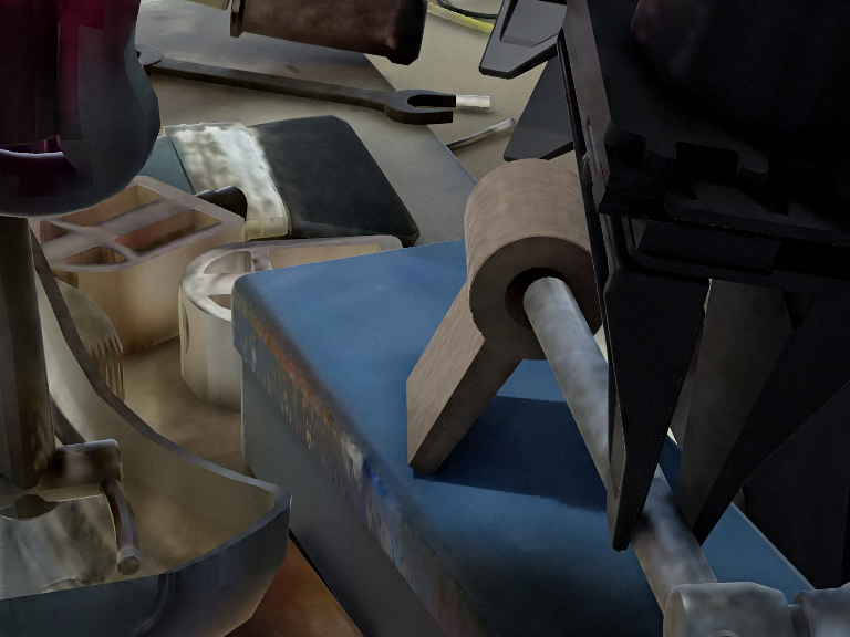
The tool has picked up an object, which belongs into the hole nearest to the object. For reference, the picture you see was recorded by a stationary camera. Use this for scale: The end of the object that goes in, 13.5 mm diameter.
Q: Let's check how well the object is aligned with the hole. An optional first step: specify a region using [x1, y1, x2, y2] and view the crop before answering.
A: [440, 190, 660, 410]
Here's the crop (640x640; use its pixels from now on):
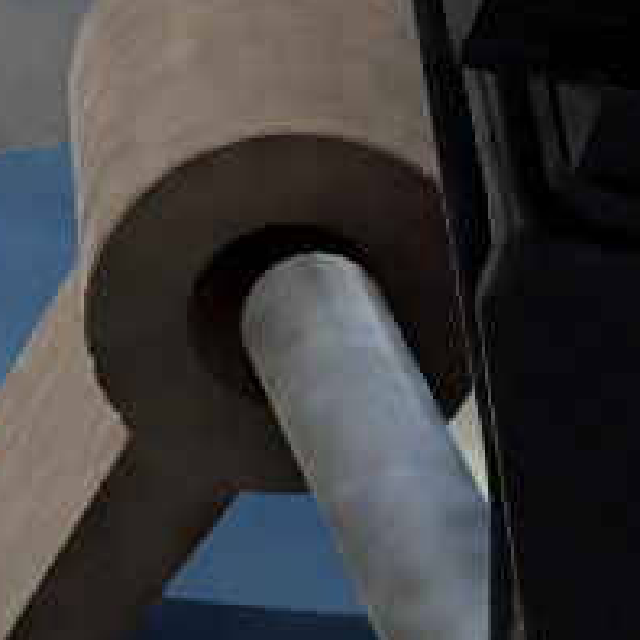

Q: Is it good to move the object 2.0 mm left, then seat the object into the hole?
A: Not yet. Swing the object's back end 7° left and 5° away from the camera, pivoting on its leading end. Then make that move, and guide it straight in.

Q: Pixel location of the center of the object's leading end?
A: (311, 317)

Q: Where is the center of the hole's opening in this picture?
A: (289, 315)

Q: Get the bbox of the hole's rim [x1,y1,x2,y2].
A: [187, 224, 391, 406]

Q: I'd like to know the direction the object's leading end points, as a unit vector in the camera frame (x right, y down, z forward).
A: [-0.13, -0.35, 0.93]

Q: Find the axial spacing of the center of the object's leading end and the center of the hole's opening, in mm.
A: 4.7

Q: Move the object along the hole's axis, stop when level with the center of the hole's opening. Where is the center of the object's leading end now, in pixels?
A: (308, 295)
